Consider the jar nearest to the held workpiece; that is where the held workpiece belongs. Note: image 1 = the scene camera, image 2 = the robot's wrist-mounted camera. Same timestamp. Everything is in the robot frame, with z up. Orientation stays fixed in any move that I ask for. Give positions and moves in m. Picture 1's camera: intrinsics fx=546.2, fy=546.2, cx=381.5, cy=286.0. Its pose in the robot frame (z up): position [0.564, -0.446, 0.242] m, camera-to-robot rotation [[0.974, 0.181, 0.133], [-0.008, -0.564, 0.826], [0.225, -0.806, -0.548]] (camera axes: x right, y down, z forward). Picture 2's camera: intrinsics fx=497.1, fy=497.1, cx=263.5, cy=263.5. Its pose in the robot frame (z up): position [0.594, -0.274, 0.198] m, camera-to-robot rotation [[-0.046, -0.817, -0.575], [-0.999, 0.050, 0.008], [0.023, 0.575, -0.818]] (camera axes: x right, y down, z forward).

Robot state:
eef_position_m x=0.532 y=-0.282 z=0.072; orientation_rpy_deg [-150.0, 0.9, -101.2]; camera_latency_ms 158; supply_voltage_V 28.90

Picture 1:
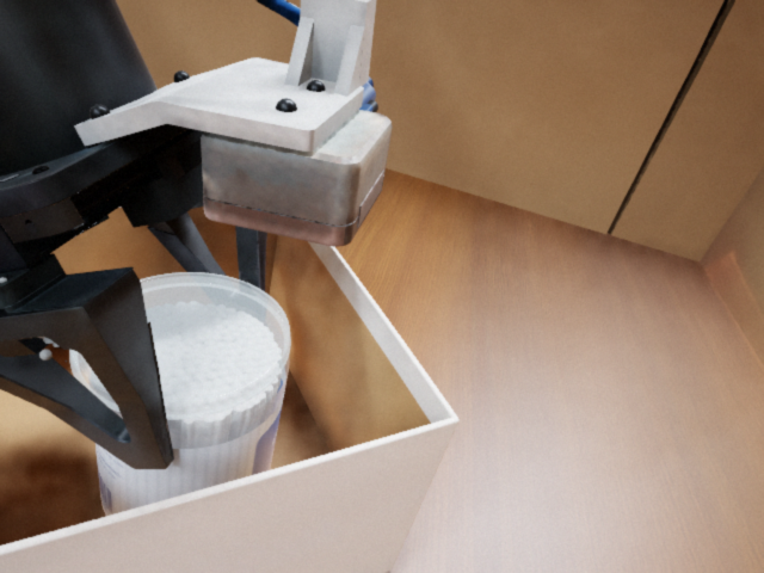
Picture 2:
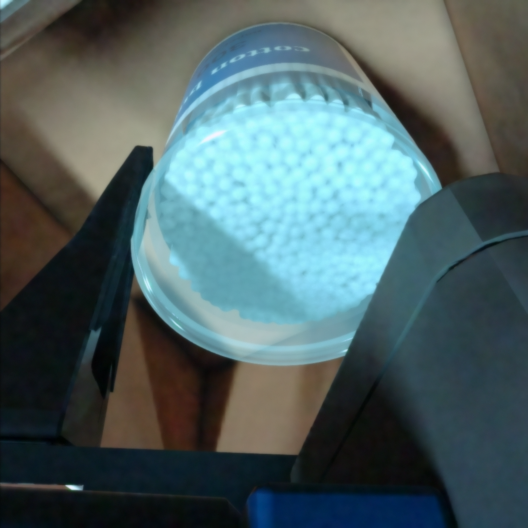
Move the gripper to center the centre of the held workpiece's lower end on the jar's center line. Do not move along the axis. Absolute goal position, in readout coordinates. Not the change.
x=0.535 y=-0.283 z=0.072

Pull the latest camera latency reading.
158 ms
